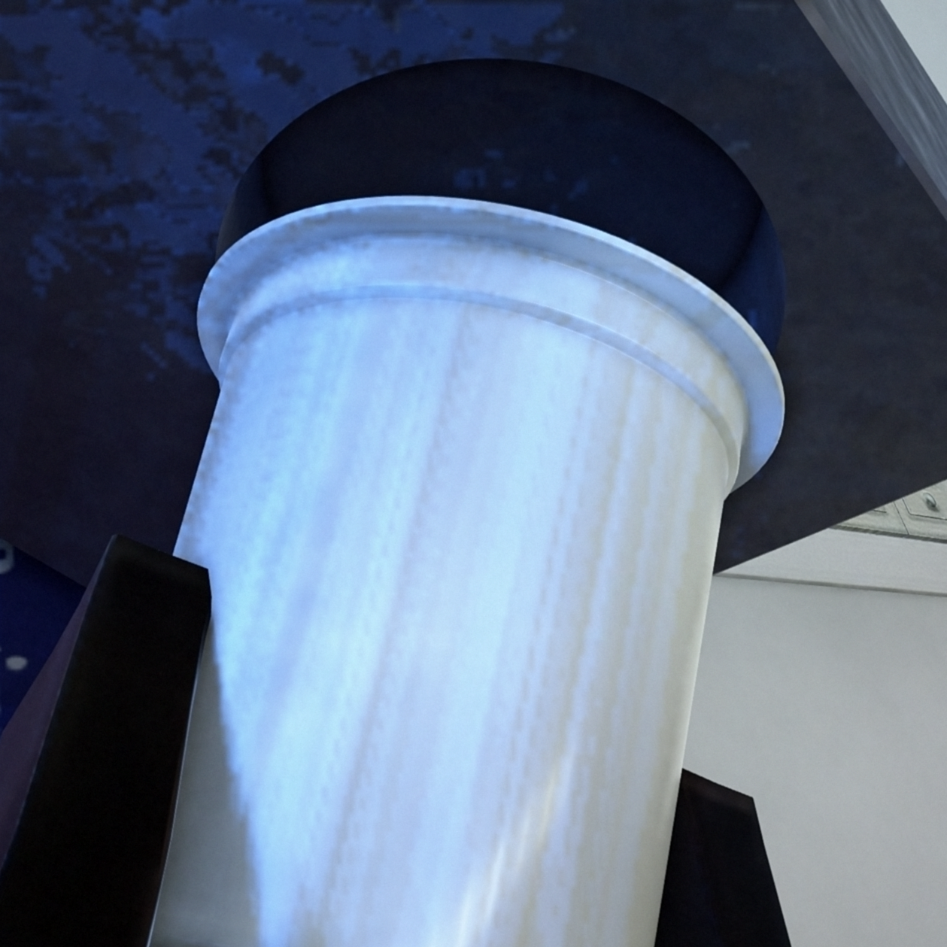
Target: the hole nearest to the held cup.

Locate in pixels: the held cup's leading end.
[484, 391]

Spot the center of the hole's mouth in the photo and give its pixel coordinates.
[495, 321]

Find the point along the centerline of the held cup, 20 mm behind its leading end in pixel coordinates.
[432, 616]

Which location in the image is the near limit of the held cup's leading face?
[496, 199]

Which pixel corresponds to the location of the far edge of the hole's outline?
[473, 503]

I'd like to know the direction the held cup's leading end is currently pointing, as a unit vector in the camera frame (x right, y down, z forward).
[0.20, -0.88, 0.43]

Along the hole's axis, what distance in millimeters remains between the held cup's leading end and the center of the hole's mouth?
9.2 mm

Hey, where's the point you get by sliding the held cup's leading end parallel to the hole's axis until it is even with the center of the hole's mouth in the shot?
[493, 319]

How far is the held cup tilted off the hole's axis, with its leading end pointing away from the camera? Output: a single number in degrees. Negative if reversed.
-15.5

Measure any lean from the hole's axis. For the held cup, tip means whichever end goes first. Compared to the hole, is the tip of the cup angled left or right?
Right.
